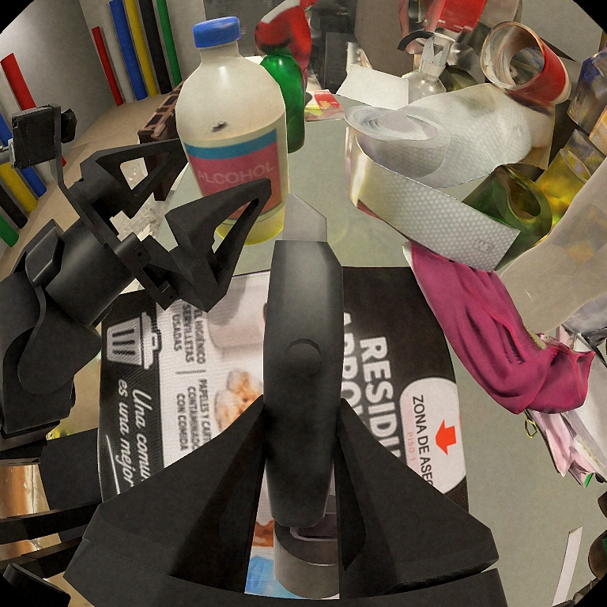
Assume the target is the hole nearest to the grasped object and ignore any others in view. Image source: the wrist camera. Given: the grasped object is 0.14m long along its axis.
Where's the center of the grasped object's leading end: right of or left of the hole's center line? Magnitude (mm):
12.7 mm left

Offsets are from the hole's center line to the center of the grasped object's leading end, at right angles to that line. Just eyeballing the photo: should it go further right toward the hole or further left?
It should go further right.

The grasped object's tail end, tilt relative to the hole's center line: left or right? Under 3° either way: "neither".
neither

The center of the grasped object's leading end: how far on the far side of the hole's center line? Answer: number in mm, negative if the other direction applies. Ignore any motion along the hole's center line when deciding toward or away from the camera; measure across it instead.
1.9

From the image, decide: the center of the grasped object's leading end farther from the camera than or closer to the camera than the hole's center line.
Farther

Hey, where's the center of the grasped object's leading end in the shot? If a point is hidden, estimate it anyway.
[297, 519]

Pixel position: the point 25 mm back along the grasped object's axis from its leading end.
[298, 486]

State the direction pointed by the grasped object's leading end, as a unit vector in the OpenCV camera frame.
[-0.04, 0.99, 0.13]

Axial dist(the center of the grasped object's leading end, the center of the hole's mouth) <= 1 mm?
Yes

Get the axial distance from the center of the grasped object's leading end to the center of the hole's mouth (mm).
0.4

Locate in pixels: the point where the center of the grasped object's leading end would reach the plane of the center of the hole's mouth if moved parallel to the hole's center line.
[297, 520]

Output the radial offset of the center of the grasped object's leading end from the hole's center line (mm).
12.8
